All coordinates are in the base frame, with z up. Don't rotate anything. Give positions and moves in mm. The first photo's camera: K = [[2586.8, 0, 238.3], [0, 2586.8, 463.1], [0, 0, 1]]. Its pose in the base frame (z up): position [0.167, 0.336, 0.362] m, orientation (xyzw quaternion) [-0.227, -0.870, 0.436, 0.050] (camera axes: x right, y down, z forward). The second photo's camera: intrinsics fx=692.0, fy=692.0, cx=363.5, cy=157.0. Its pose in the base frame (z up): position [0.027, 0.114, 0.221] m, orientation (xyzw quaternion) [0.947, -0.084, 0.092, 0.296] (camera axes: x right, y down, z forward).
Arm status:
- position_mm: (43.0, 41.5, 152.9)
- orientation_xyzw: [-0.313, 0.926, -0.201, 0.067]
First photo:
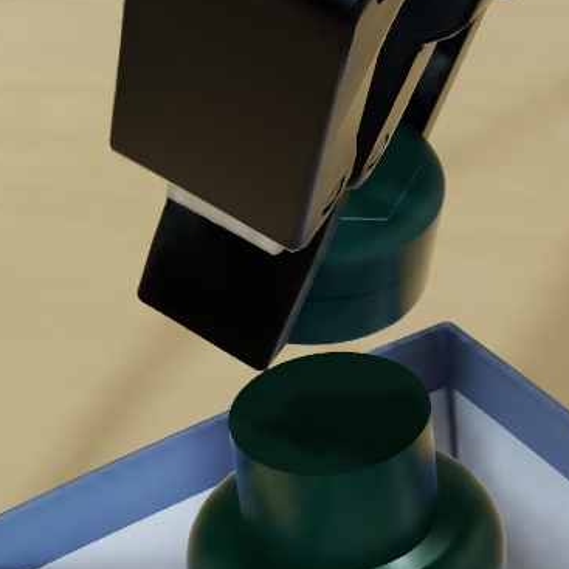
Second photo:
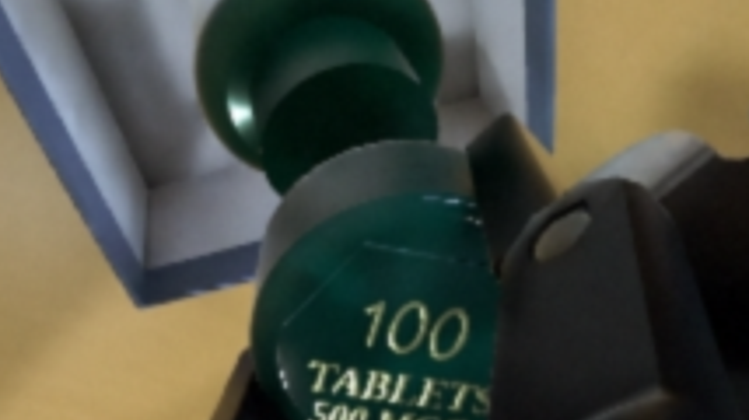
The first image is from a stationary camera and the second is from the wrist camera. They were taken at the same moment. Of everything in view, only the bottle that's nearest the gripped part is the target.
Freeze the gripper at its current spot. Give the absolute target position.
(43.0, 41.5, 152.9)
